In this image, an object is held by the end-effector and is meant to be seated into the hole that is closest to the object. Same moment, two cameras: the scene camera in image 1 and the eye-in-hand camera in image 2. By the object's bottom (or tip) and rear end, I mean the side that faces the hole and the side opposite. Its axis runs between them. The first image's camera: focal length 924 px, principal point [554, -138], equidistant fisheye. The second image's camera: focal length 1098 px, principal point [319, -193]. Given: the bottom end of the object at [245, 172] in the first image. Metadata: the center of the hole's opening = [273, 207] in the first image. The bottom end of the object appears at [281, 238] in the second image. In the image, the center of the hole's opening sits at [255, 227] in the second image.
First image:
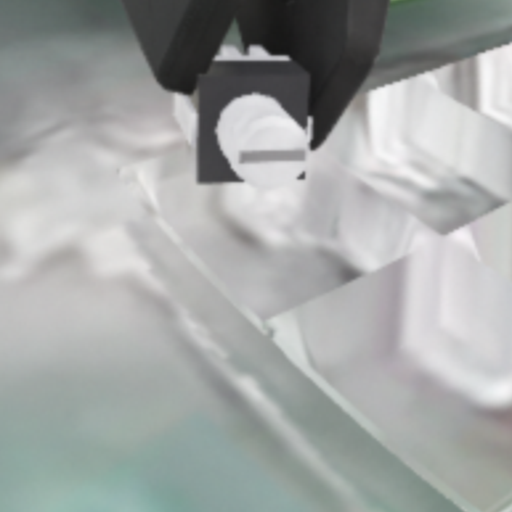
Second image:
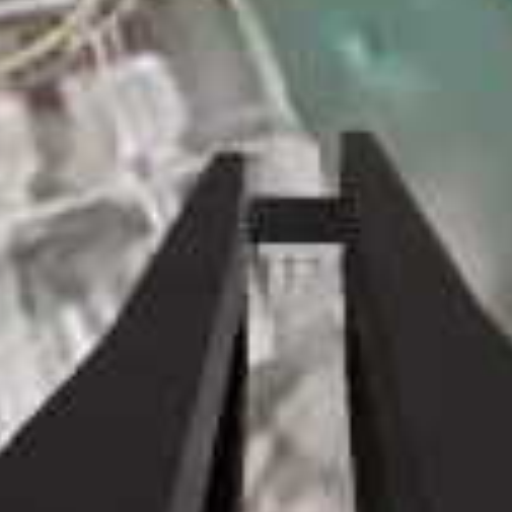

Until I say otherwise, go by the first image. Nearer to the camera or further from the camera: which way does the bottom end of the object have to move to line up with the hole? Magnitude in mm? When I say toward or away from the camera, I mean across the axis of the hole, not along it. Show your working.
The first image: bottom at [245, 172], hole at [273, 207]
The second image: bottom at [281, 238], hole at [255, 227]
Let g be the gap along the axis, d the offset away from the first image's camera, and s the offset to the right in the first image
s ≈ -2.5 mm
In the first image it looks 3.0 mm out along the axis: 0.82 g + 0.57 d + 0.01 s = 3.0
In the second image it looks 0.7 mm out along the axis: 0.44 g - 0.84 d - 0.32 s = 0.7
Solving: g = 2.6 mm, d = 1.5 mm
Answer: nearer, 1.5 mm
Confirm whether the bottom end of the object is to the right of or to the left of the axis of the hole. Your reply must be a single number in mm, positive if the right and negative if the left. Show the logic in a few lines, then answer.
Bottom at [245, 172], hole at [273, 207]
Gap along the axis ≈ 2.7 mm
Pushed straight in, it lands at [245, 197]
Its miss has a component of 27.7 px to the left
Scale that way ≈ 11.3 px/mm
Offset = 27.7 / 11.3 = 2.5 mm
Answer: -2.5
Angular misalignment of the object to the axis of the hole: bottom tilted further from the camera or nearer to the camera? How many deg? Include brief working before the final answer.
If it were straight, the object would be seen about 57° from end-on
It's seen about 68° from end-on
Its rear end leans 68 - 57 = 11° further from the camera, so its bottom points nearer to the camera
Answer: nearer, 11 deg
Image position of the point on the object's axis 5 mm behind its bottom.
[246, 118]
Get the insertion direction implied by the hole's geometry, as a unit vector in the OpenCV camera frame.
[-0.14, 0.97, 0.20]
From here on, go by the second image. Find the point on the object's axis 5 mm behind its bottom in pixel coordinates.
[292, 228]
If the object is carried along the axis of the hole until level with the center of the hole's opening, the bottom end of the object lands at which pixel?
[274, 247]
